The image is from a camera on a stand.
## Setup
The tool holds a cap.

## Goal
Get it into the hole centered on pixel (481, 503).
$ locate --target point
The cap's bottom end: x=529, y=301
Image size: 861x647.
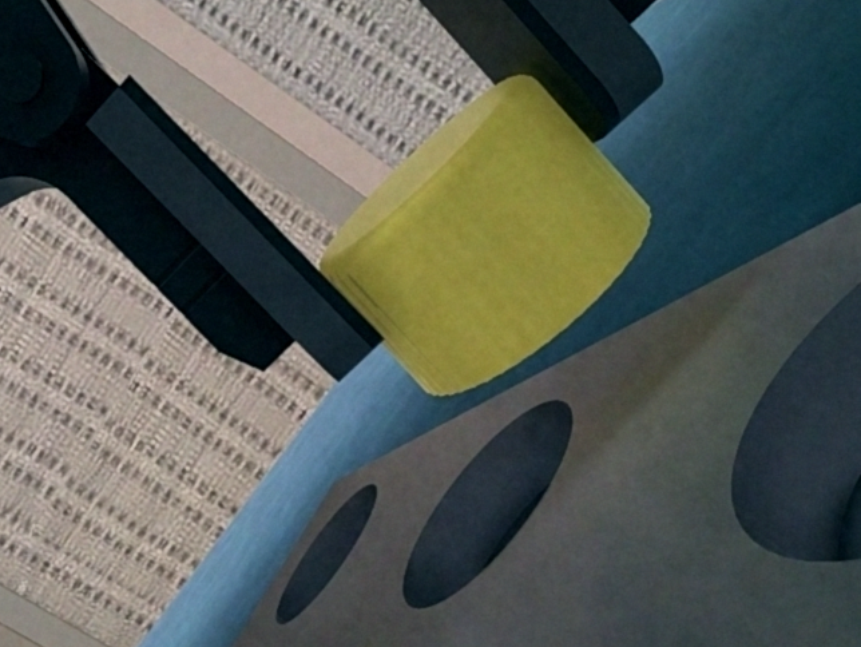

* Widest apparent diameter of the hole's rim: 257 px
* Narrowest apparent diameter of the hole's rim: 81 px
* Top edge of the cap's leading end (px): x=637, y=202
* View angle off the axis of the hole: 72.1°
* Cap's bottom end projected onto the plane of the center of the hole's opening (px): x=615, y=362
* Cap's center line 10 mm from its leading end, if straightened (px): x=457, y=250
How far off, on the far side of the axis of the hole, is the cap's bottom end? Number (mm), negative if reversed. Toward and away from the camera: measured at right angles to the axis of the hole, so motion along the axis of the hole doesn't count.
-5
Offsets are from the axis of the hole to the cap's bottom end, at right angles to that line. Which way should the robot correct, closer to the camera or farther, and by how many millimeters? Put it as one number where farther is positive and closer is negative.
+5 mm
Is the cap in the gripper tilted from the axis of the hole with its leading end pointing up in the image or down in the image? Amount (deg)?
10.6° down
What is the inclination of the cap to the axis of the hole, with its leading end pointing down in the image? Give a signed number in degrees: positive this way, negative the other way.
10.6
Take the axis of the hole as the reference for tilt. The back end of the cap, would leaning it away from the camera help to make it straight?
Yes
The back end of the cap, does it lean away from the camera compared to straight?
No
